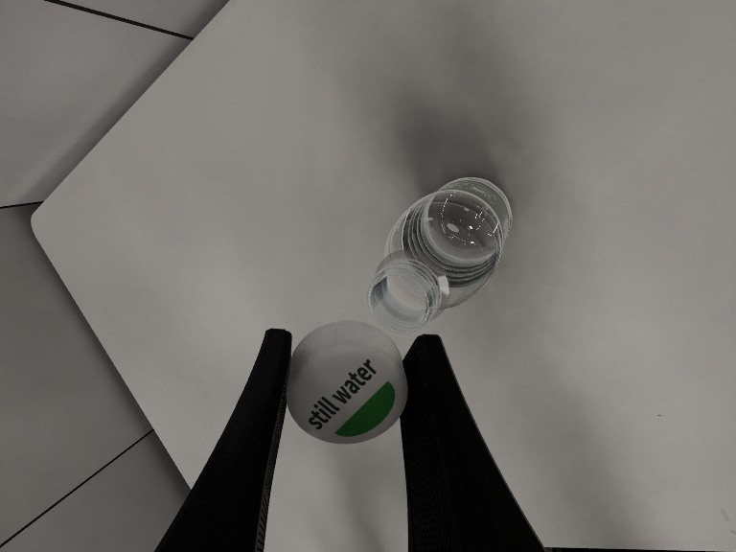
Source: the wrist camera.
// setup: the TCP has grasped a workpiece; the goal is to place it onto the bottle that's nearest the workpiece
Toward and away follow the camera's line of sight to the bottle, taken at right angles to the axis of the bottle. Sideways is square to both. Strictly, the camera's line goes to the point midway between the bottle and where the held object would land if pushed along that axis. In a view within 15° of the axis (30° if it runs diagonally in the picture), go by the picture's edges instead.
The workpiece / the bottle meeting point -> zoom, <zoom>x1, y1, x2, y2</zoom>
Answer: <zoom>240, 250, 490, 500</zoom>
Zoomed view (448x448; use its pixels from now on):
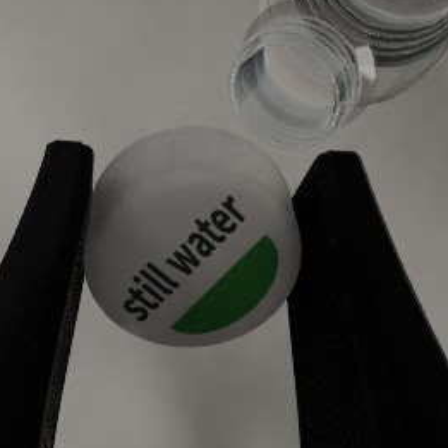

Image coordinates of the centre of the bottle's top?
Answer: x=281, y=96

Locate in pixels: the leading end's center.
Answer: x=191, y=214

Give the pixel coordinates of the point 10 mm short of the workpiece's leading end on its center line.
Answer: x=193, y=256

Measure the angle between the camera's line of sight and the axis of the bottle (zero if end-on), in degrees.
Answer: 30

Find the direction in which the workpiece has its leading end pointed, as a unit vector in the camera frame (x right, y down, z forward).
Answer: [-0.08, -0.35, 0.93]

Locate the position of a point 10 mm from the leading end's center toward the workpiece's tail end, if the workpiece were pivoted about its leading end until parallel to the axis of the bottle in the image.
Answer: x=161, y=252

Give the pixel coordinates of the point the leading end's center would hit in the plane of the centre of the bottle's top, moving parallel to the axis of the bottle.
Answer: x=279, y=107

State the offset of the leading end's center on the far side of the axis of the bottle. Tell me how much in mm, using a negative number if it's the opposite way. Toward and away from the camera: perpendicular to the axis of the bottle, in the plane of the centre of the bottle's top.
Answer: 2.4

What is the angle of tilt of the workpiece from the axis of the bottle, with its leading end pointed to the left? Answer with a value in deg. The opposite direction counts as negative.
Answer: 23

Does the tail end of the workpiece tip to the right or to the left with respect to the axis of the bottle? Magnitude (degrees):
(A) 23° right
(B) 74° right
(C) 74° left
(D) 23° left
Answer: A
